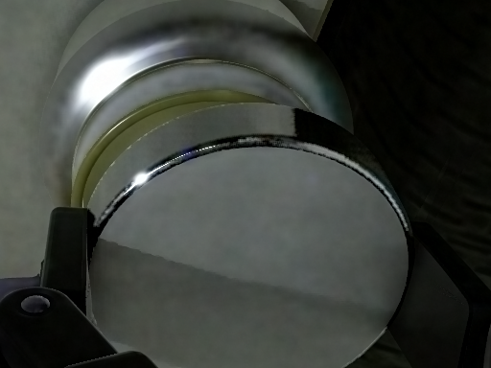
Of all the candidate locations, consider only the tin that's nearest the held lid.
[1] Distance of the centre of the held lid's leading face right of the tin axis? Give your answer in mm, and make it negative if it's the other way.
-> +6

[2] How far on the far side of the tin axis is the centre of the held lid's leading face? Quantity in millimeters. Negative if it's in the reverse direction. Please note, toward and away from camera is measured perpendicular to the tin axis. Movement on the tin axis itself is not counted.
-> -4

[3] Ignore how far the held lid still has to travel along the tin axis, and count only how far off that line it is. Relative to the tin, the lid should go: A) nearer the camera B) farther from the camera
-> B
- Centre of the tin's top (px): [205, 213]
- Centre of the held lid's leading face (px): [238, 241]
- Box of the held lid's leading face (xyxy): [82, 102, 395, 356]
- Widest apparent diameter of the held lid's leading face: 316 px
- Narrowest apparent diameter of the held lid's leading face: 251 px
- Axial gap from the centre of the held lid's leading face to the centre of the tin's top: 18 mm
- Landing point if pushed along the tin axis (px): [227, 193]
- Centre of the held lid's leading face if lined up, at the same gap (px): [213, 263]
